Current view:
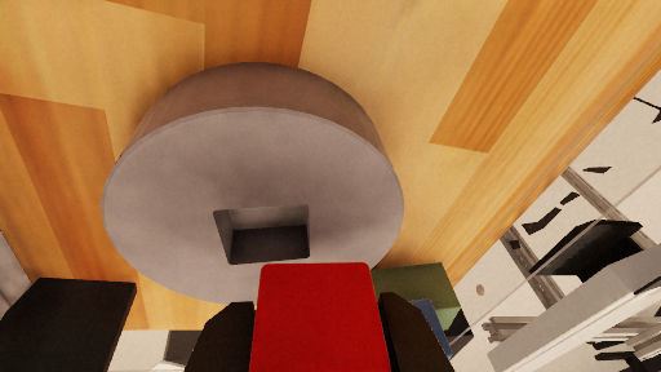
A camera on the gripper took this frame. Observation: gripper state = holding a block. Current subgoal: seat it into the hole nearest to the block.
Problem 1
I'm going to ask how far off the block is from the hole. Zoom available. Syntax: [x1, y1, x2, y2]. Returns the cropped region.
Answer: [120, 12, 480, 372]
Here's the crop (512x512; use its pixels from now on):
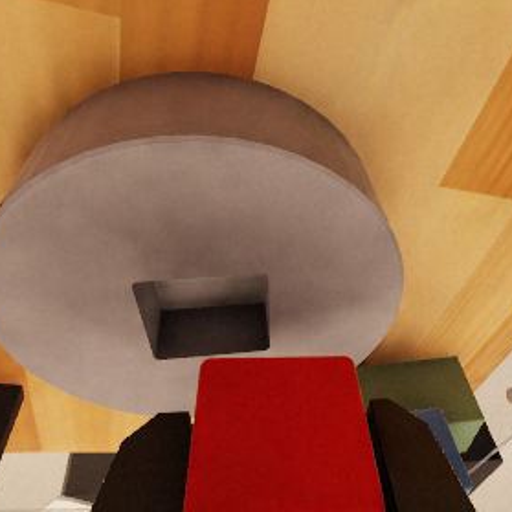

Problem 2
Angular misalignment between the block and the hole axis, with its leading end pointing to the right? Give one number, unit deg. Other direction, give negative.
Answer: 4

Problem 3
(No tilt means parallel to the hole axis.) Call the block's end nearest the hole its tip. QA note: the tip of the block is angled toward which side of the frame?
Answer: Right

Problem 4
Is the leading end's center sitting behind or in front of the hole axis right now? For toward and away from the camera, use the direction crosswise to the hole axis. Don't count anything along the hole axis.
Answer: in front

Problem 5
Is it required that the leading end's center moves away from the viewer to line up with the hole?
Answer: yes

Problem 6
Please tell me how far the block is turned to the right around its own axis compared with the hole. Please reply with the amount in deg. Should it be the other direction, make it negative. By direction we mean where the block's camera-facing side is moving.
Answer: 2
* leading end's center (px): [276, 395]
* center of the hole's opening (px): [207, 320]
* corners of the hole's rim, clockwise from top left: [130, 282], [268, 273], [269, 350], [154, 360]
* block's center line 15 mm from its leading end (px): [278, 467]
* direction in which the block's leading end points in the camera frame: [-0.07, -0.65, 0.76]
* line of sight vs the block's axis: 59°
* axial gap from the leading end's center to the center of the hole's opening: 23 mm
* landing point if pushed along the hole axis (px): [267, 312]
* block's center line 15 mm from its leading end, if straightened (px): [283, 467]
